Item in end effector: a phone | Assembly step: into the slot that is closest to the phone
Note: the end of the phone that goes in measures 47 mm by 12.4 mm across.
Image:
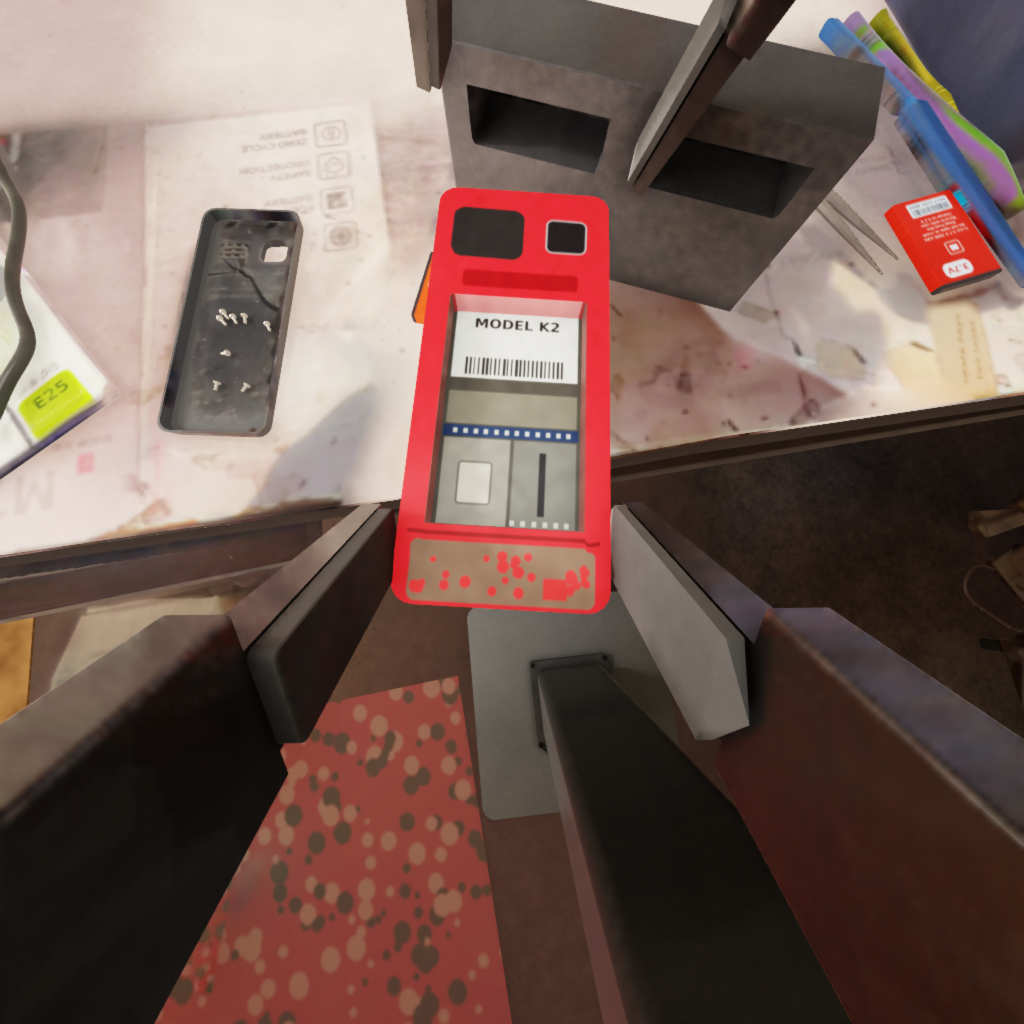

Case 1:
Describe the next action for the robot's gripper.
Swing the phone's back end 12.1° left and 7.2° farther from the camera, pivoting on its leading end. Shift the phone 5 mm left and 18 mm farther from the camera. Then slide it straight in.
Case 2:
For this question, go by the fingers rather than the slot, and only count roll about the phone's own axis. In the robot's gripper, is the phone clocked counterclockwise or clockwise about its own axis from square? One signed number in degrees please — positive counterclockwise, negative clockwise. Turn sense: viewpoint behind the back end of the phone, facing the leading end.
0.0
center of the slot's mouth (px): (535, 131)
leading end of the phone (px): (524, 215)
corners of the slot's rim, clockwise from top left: (466, 84), (609, 118), (597, 174), (471, 143)
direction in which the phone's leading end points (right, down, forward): [0.06, -0.97, 0.22]
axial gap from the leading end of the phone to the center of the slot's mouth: 54 mm
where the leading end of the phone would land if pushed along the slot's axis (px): (572, 80)
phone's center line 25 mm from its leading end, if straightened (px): (499, 285)
